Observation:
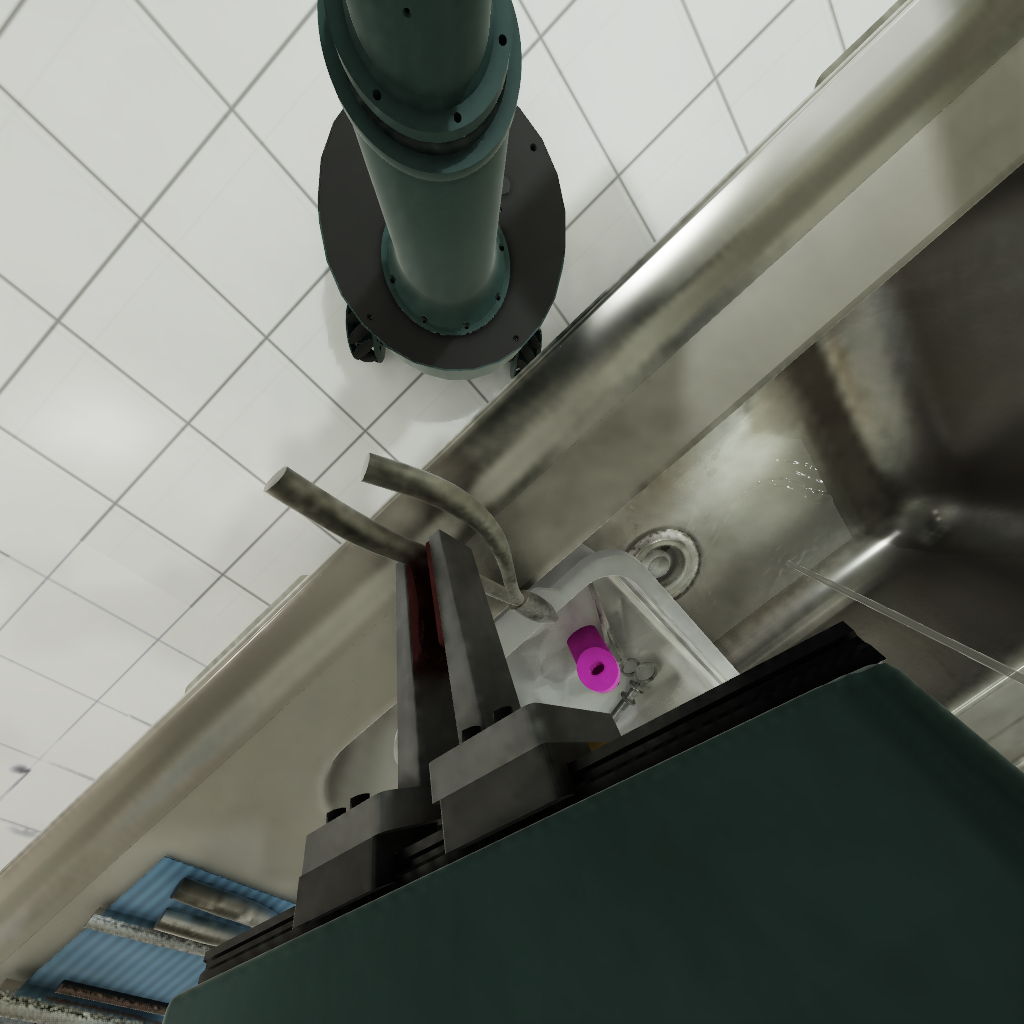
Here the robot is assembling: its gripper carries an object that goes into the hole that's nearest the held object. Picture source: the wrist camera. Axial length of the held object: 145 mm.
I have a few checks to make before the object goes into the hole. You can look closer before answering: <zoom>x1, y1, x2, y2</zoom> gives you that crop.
<zoom>460, 570, 610, 720</zoom>
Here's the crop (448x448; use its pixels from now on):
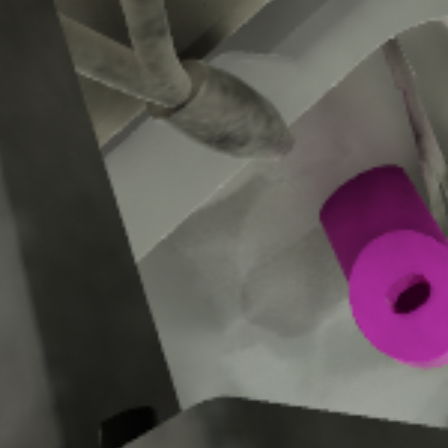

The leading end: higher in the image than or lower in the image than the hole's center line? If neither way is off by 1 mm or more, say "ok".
Higher

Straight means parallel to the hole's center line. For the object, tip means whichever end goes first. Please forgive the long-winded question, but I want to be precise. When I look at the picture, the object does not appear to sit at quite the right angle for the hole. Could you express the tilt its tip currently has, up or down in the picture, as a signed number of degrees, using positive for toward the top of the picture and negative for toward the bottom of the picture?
-2.1°

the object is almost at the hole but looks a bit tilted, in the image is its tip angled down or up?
its tip is angled down.

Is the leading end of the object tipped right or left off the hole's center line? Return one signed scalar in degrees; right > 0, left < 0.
13.6

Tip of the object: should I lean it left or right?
Left.
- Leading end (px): x=279, y=146
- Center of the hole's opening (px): x=408, y=293
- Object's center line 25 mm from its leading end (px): x=206, y=106
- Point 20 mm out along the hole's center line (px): x=396, y=283
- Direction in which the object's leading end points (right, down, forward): [0.58, 0.49, 0.65]
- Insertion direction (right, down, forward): [0.37, 0.52, 0.77]

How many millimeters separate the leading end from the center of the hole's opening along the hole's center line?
Can't tell exactly from nearly end-on: about 121 to 155 mm. A look from the side would help.
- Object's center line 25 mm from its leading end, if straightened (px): x=238, y=106
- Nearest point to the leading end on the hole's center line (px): x=279, y=179
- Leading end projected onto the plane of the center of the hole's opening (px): x=406, y=271
